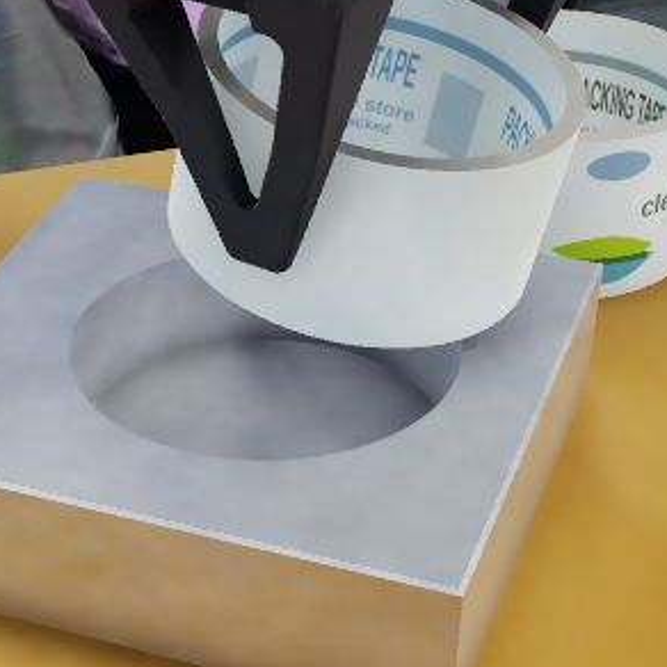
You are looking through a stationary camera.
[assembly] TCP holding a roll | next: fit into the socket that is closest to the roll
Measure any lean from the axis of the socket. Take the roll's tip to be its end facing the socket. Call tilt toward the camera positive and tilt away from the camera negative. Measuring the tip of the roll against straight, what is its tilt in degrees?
-5°
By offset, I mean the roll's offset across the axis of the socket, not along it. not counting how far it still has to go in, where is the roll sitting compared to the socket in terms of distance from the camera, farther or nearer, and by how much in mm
farther, 26.2 mm
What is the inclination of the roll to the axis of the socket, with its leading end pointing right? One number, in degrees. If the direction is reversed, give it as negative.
-10
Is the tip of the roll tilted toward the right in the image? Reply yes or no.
no
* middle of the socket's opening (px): x=263, y=344
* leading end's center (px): x=348, y=232
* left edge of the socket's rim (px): x=69, y=341
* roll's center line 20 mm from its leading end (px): x=367, y=158
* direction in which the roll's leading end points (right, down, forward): [-0.14, 0.71, 0.69]
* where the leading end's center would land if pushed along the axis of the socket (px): x=346, y=286
